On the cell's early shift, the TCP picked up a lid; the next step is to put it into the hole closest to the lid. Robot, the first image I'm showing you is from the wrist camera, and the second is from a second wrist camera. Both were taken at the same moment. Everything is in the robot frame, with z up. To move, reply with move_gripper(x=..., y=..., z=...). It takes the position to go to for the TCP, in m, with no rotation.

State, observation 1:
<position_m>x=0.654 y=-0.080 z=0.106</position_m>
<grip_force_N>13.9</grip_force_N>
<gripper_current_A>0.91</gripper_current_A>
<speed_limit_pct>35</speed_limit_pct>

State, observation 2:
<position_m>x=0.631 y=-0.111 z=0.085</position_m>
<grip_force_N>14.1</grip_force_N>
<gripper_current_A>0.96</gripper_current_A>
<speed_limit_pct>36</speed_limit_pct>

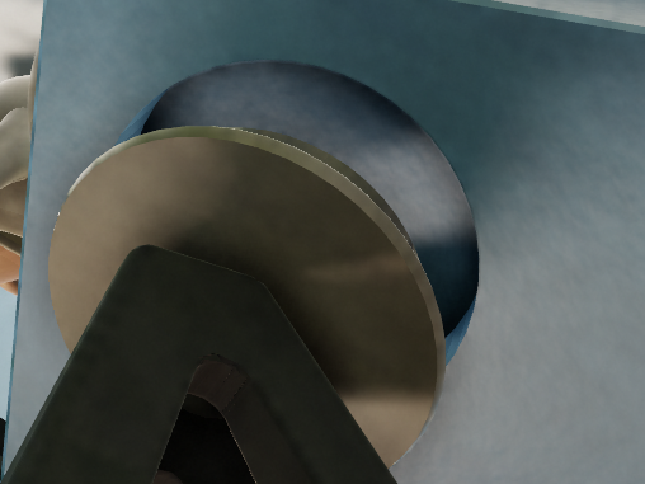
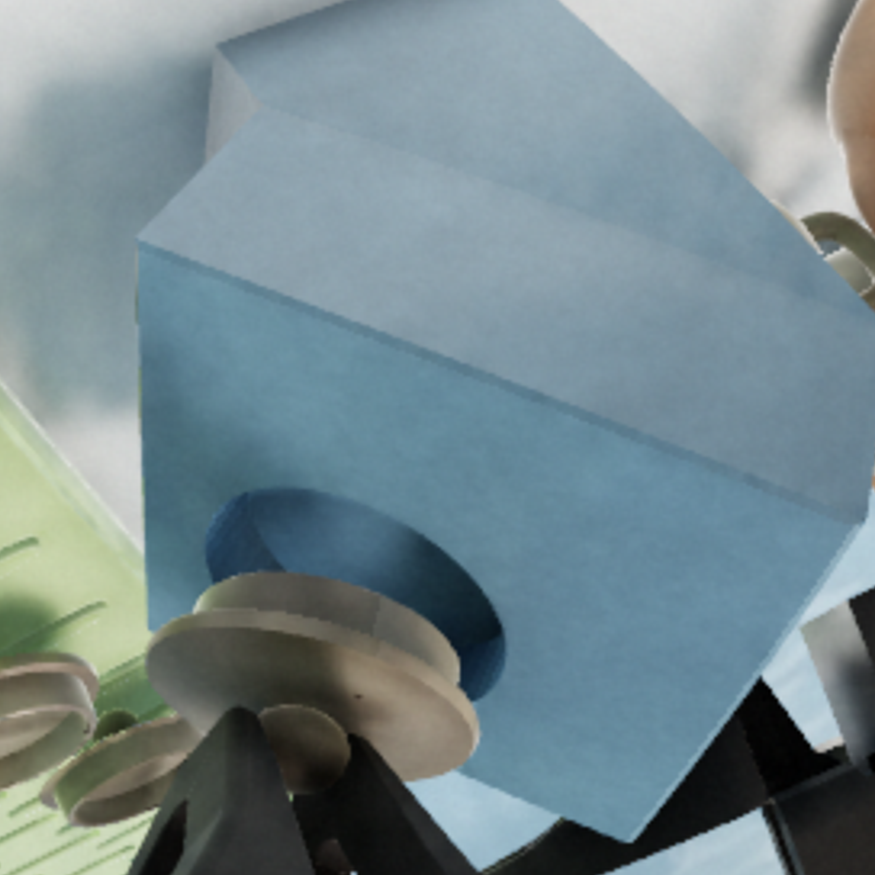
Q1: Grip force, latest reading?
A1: 14.1 N
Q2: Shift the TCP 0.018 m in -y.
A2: move_gripper(x=0.631, y=-0.129, z=0.085)
